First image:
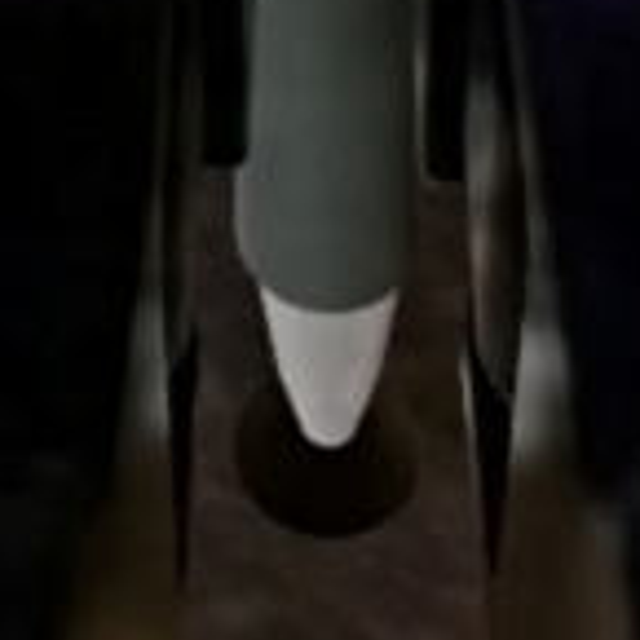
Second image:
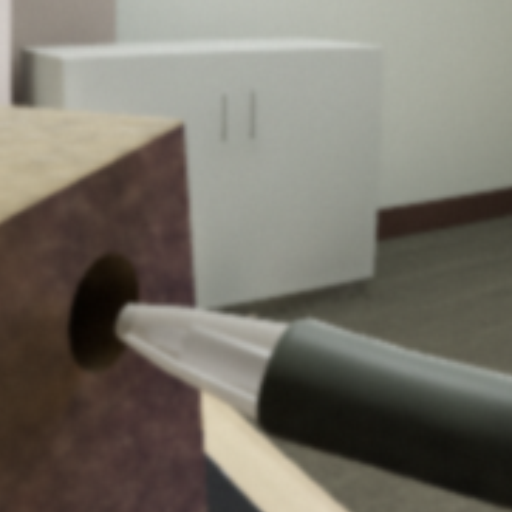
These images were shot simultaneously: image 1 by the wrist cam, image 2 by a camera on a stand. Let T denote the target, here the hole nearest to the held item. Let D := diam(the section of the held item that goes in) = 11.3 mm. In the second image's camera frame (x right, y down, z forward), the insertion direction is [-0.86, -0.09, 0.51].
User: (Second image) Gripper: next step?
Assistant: Swing the held item's rear end 6° up in the image and 3° towards the camera, pivoting on its leading end. Then guide it straight in.
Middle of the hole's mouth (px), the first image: [327, 446]
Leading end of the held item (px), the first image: [328, 423]
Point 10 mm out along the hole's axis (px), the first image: [328, 363]
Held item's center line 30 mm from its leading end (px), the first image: [330, 94]
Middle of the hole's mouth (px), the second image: [105, 313]
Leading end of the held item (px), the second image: [125, 321]
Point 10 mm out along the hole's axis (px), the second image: [192, 333]
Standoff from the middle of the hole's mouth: 2.4 mm
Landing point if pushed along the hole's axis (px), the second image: [105, 316]
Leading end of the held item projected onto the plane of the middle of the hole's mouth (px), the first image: [328, 442]
